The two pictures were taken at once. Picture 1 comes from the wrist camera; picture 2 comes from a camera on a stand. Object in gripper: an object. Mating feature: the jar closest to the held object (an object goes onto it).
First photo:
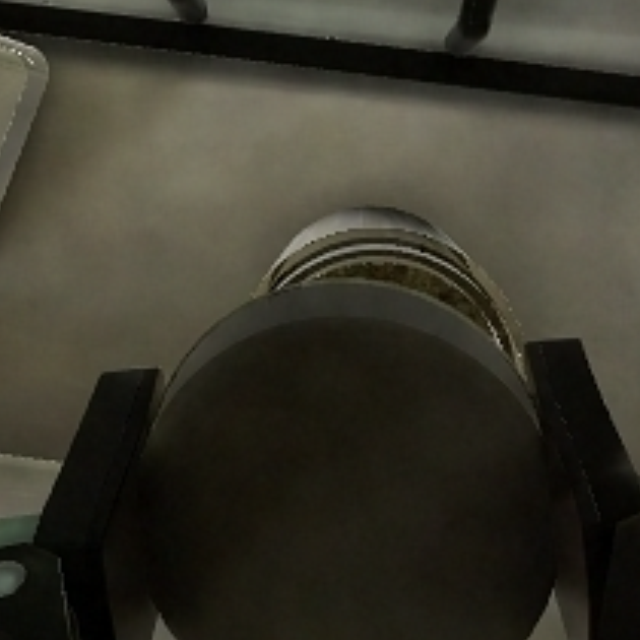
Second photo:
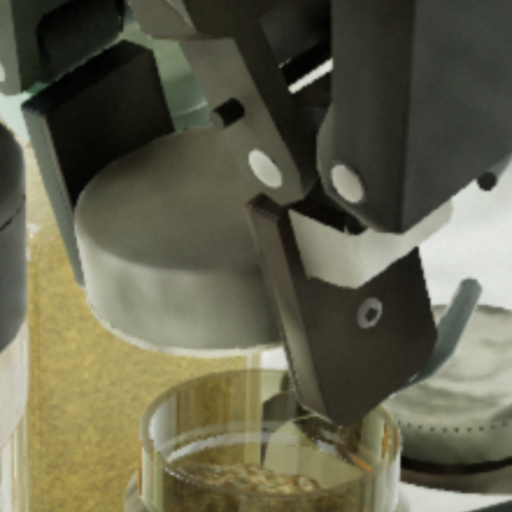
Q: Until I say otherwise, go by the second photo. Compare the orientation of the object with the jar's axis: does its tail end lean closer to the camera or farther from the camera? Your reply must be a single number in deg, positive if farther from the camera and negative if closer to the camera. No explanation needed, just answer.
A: -7
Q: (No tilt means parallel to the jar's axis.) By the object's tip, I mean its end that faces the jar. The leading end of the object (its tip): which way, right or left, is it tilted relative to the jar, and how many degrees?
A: Right, 9°
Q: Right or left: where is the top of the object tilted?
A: left
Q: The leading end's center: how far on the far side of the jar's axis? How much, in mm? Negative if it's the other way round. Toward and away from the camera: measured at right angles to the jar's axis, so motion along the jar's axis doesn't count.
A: 1
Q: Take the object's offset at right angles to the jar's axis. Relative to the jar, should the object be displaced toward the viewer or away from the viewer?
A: Toward the viewer
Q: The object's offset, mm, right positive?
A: -5 mm
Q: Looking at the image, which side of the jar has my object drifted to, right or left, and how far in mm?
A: Left, 5 mm
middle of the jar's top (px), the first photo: (379, 396)
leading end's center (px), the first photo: (347, 470)
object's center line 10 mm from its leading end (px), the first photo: (345, 512)
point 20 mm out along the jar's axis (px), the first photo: (382, 430)
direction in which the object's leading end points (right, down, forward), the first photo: [0.07, -0.11, 0.99]
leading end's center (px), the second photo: (239, 270)
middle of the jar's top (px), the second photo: (269, 428)
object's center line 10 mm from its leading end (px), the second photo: (229, 211)
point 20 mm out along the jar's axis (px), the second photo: (273, 308)
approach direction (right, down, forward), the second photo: [0.00, 0.94, 0.34]
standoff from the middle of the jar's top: 25 mm
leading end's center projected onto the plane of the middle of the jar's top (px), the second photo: (235, 423)
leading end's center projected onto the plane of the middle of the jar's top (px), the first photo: (348, 421)
